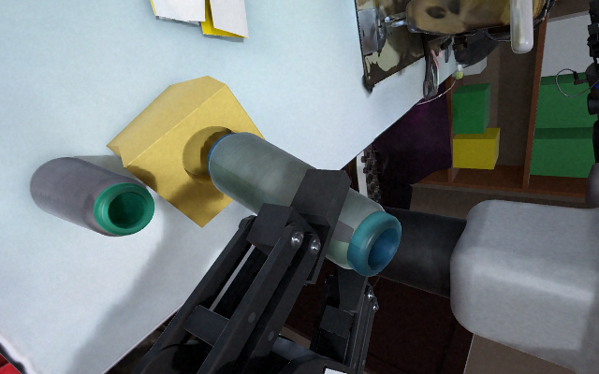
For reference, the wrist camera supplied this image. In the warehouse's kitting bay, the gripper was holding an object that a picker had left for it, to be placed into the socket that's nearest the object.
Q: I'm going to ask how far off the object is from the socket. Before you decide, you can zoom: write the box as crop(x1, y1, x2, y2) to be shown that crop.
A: crop(130, 34, 470, 374)
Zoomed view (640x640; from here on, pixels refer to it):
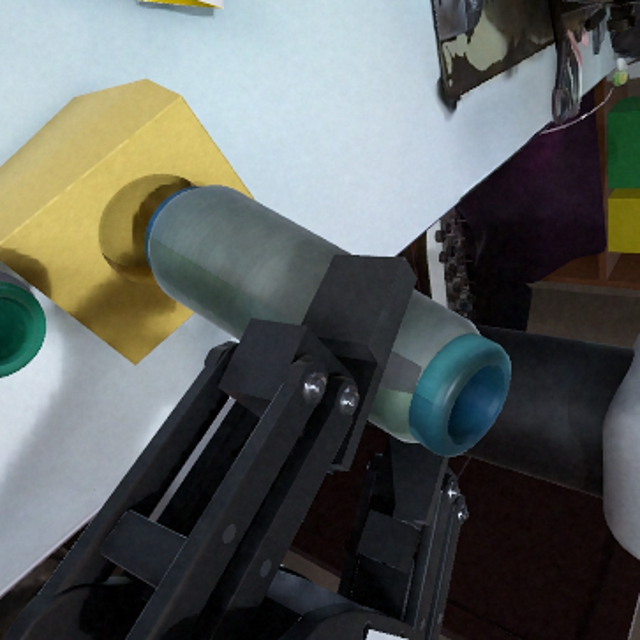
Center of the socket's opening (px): [159, 231]
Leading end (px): [197, 239]
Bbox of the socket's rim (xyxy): [98, 174, 214, 284]
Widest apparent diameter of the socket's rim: 119 px
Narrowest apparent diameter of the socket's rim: 107 px
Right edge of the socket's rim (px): [214, 218]
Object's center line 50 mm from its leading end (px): [288, 293]
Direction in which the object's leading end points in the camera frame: [-0.62, -0.34, 0.70]
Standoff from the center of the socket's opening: 24.8 mm
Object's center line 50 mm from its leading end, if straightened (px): [271, 311]
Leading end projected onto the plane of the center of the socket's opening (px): [170, 214]

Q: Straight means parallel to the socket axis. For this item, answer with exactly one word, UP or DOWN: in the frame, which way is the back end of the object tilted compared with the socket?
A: UP

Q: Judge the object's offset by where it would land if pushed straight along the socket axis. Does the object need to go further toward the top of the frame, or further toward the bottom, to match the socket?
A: Further toward the bottom

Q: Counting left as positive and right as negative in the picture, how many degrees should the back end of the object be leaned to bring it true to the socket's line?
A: 6°
